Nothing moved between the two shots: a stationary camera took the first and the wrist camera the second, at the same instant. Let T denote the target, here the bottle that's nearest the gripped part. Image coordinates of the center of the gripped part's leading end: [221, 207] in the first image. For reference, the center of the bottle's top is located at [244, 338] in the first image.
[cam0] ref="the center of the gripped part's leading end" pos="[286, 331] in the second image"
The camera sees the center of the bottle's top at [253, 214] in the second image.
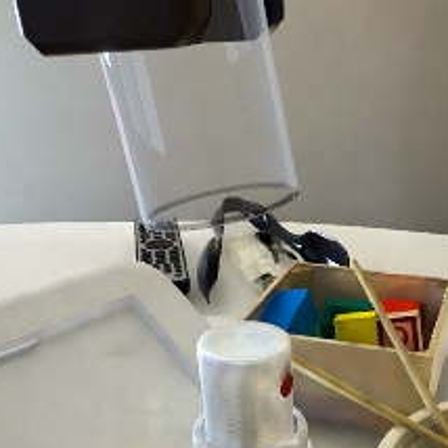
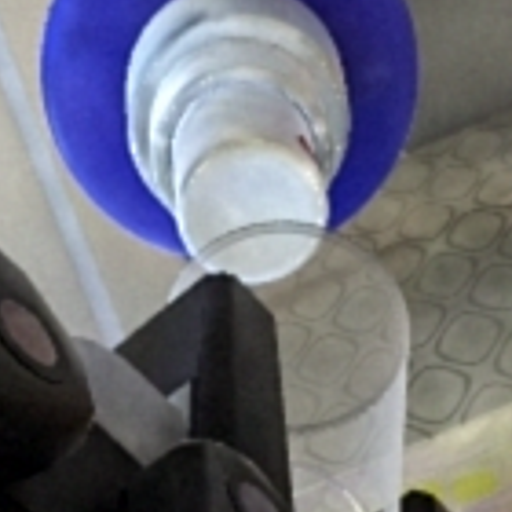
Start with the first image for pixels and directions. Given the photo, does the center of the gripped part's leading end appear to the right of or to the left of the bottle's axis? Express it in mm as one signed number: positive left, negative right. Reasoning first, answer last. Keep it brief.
Leading end at [221, 207], bottle at [244, 338]
Gap along the axis ≈ 23.1 mm
Pushed straight on, it lands at [230, 348]
Its miss has a component of 14.1 px left
Scale that way ≈ 5.99 px/mm
Offset = 14.1 / 5.99 = 2.4 mm
Final answer: 2.4
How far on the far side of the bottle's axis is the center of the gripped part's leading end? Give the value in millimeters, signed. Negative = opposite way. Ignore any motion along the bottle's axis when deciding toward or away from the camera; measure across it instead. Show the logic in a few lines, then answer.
The first image: leading end at [221, 207], bottle at [244, 338]
The second image: leading end at [286, 331], bottle at [253, 214]
Let g be the gap along the axis, d the offset away from the first image's camera, and s the offset to the right in the first image
s ≈ -2.4 mm
In the first image it looks 19.2 mm out along the axis: 0.9 g + 0.44 d + 0.01 s = 19.2
In the second image it looks 1.4 mm across the axis (right is positive): -0.81 d + 0.58 s = 1.4
Solving: g = 23.0 mm, d = -3.4 mm
Final answer: -3.4
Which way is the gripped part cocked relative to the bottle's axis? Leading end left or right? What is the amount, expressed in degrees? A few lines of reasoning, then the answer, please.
Leading end at [221, 207]
20 mm back along its center line: [186, 52]
If it were straight, that would be at [211, 50]
The difference has a component of 25.4 px left
At about 7.78 px/mm, that's 25.4 / 7.78 = 3.3 mm
Its rear end leans asin(3.3 / 20) = 9° that way, so its leading end points right
Final answer: Right, 9°
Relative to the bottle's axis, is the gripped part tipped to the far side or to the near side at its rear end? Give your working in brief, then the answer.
If it were straight, the gripped part would be seen about 75° from end-on
It's seen about 79° from end-on
Its rear end leans 79 - 75 = 4° to the far side, so its leading end points to the near side
Final answer: Far side
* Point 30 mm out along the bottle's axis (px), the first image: [234, 152]
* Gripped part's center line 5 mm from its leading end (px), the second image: [283, 357]
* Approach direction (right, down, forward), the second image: [-0.08, -0.47, 0.88]
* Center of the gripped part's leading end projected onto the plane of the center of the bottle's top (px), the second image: [271, 247]
